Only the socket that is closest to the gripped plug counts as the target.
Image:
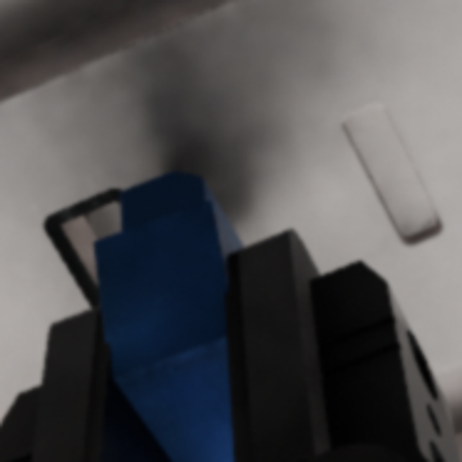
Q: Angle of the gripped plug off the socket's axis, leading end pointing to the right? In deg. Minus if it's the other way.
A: -2
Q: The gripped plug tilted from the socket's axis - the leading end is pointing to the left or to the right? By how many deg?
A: 2° left
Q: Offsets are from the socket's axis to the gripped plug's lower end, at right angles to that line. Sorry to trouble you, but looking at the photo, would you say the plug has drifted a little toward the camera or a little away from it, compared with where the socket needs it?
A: toward
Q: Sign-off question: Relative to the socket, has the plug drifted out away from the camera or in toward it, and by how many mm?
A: In toward the camera, 7.8 mm
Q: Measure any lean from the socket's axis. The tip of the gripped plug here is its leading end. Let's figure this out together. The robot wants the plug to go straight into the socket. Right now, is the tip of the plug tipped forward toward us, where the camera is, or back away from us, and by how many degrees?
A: Forward toward us, 9 degrees.
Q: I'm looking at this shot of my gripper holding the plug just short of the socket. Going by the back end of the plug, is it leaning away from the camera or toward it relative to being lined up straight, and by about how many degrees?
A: Away from the camera, 9°
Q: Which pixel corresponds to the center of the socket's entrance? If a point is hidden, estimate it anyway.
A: (141, 275)
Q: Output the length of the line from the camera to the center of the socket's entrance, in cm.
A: 22.0 cm
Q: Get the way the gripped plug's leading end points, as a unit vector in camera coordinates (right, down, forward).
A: [-0.06, -0.59, 0.81]
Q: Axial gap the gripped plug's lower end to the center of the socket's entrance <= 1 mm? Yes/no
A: no
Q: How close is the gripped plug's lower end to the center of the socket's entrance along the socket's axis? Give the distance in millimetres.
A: 5.0 mm
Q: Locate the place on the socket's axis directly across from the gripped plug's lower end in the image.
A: (142, 303)
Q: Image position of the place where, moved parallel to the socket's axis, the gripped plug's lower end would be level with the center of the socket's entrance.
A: (188, 207)
